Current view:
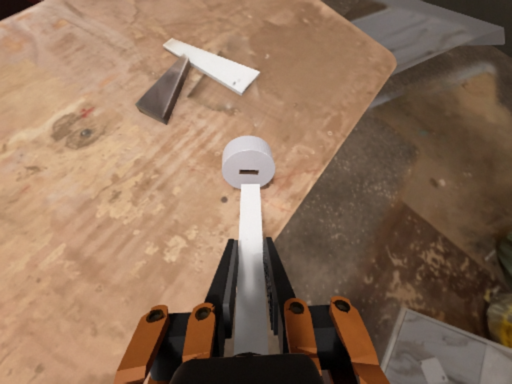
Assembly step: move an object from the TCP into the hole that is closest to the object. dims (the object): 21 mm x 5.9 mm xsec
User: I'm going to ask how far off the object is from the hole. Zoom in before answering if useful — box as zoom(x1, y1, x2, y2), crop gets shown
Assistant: zoom(170, 150, 290, 270)
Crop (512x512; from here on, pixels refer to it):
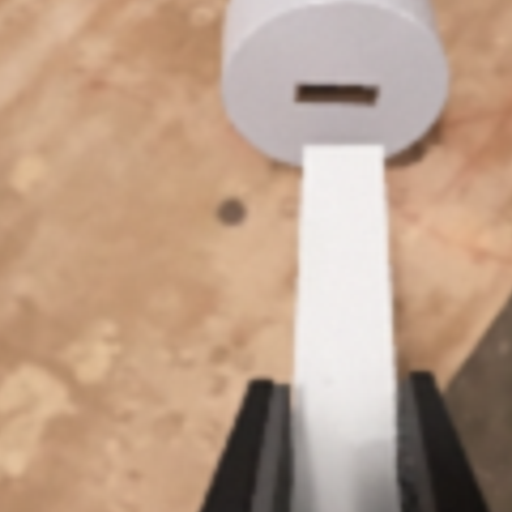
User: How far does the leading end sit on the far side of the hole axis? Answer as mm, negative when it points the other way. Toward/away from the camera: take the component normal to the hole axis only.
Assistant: -0.6
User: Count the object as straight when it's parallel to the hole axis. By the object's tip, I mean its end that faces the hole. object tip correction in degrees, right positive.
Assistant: -3.9
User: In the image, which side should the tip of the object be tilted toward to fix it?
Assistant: Left
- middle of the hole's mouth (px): x=336, y=94
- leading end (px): x=343, y=153
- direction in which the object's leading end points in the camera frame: [-0.02, -0.75, 0.66]
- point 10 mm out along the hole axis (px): x=339, y=118
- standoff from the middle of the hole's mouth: 24.0 mm
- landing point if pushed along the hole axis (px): x=337, y=92
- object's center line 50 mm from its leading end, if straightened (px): x=359, y=314
